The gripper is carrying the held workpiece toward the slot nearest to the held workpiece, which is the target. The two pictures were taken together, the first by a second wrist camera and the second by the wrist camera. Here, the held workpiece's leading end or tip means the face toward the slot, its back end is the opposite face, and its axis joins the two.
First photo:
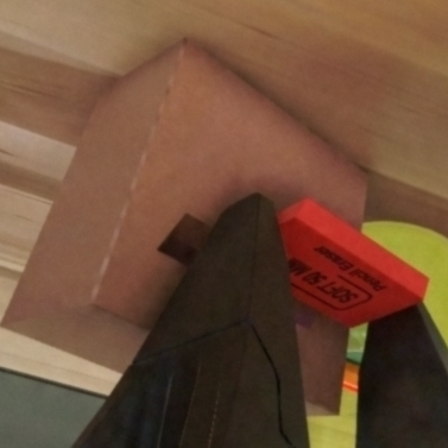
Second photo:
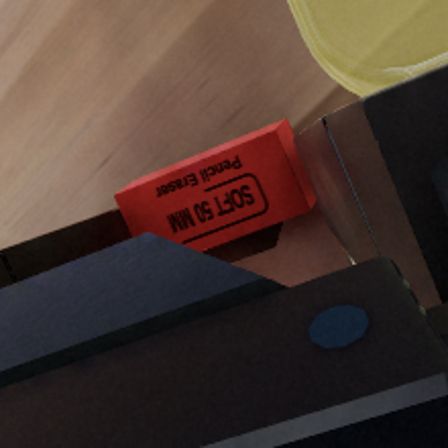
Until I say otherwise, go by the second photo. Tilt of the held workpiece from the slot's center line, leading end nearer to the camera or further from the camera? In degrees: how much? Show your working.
Leading end at (234, 233)
20 mm back along its center line: (199, 157)
If it were straight, that would be at (200, 163)
The difference has a component of 7.1 px further from the camera
At about 1.83 px/mm, that's 7.1 / 1.83 = 3.9 mm
Its back end leans asin(3.9 / 20) = 11° that way, so its leading end points nearer to the camera
Answer: Nearer, 11 degrees

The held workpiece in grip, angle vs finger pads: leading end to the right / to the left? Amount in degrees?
0 degrees
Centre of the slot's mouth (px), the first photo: (250, 274)
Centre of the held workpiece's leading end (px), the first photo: (296, 284)
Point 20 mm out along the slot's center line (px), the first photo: (321, 258)
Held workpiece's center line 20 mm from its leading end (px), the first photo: (368, 251)
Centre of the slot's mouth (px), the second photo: (195, 262)
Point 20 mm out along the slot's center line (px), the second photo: (159, 193)
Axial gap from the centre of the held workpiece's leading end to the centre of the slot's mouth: 2.4 mm
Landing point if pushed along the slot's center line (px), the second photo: (238, 241)
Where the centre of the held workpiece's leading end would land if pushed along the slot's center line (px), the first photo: (289, 285)
